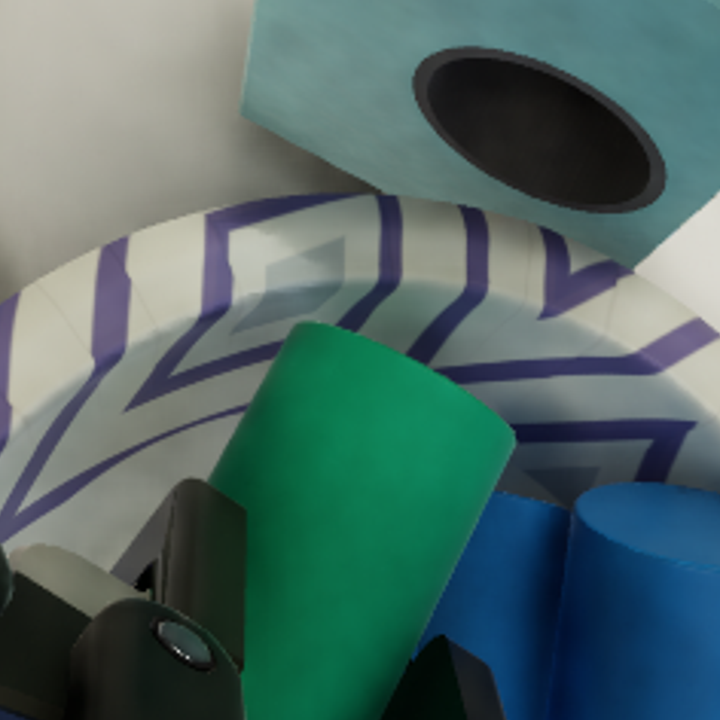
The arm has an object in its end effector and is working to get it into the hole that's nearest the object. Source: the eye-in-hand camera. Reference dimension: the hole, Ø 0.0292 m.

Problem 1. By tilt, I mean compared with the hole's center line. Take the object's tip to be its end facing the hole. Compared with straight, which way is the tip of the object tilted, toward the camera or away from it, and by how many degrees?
Toward the camera, 4.8°
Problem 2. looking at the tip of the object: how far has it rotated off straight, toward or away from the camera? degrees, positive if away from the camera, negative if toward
-4.8°
